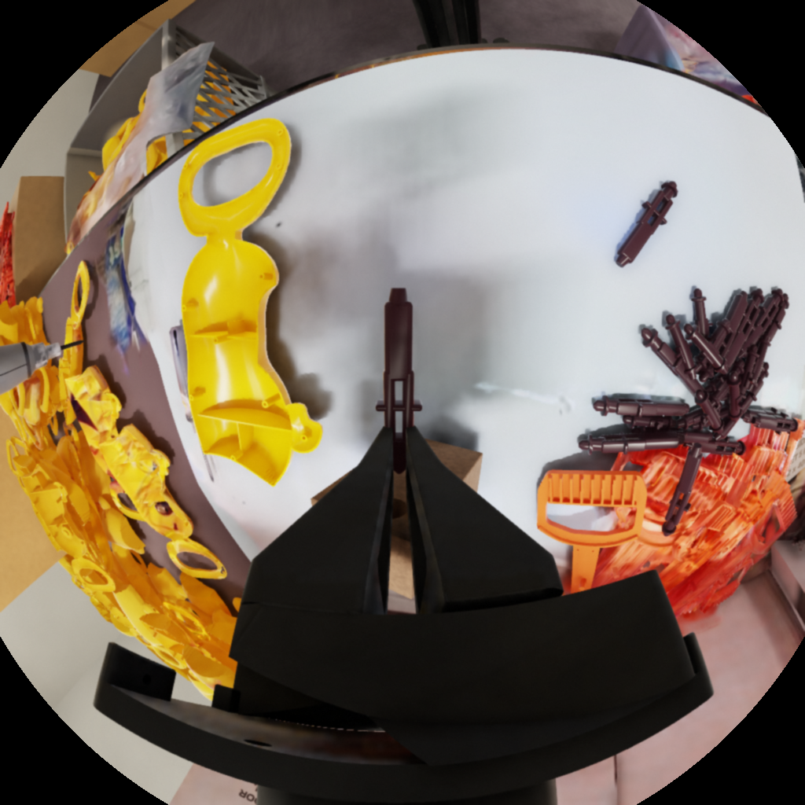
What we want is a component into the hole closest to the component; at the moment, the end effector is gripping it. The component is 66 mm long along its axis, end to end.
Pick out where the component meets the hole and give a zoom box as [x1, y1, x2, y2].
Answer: [270, 350, 460, 540]
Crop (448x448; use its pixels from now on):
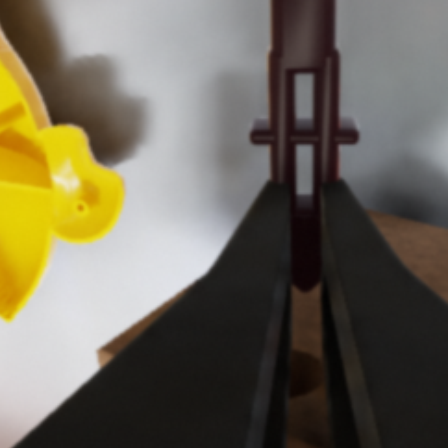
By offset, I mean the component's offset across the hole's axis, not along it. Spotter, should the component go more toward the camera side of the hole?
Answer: Yes
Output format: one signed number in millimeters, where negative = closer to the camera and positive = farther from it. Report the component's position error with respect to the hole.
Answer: 3
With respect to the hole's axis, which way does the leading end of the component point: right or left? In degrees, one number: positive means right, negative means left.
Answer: 1
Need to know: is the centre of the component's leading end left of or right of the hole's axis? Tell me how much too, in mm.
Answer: 3 mm right
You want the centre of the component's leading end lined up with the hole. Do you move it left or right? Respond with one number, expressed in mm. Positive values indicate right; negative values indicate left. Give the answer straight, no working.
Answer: -3
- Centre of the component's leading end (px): (305, 288)
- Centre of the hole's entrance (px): (287, 372)
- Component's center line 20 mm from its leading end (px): (304, 174)
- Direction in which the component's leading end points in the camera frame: [0.00, 0.94, 0.35]
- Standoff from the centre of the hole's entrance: 15 mm
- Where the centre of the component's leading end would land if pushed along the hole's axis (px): (305, 362)
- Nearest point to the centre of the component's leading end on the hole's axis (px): (286, 298)
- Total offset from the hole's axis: 4 mm
